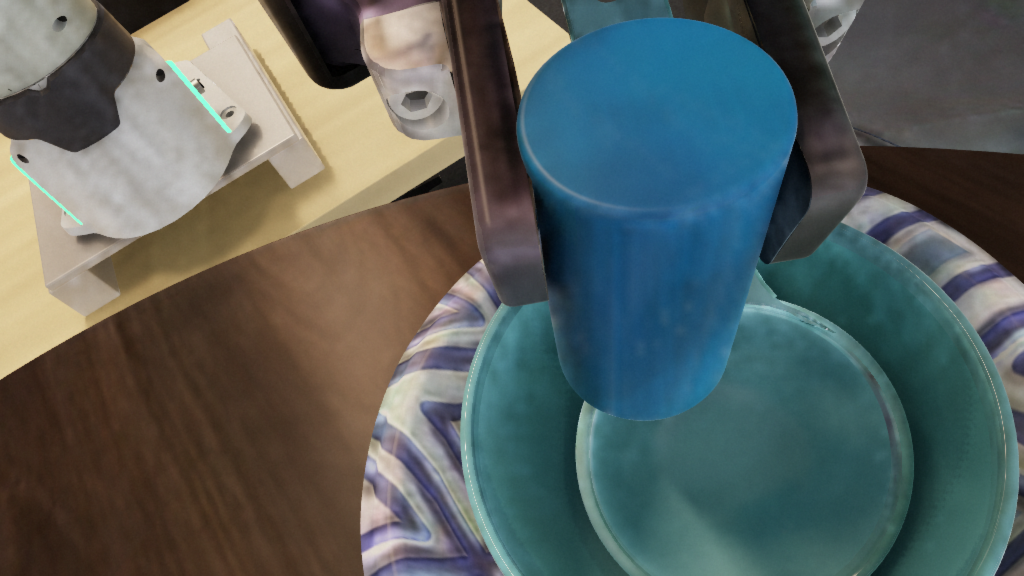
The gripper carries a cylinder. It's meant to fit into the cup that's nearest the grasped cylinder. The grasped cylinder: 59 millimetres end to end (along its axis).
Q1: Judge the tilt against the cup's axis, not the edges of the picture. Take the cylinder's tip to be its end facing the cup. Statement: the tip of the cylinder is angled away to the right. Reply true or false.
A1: false

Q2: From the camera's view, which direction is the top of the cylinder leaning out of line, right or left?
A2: Right

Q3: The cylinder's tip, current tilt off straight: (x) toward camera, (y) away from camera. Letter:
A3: y

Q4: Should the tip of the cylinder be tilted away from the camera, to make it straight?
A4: No

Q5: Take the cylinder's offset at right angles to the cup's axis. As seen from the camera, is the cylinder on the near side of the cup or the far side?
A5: far
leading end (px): x=640, y=344
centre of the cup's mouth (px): x=705, y=401
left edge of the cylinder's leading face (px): x=557, y=350
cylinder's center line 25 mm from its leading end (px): x=643, y=272
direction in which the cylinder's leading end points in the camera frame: [0.14, 0.51, 0.85]
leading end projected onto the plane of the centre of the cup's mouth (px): x=642, y=349
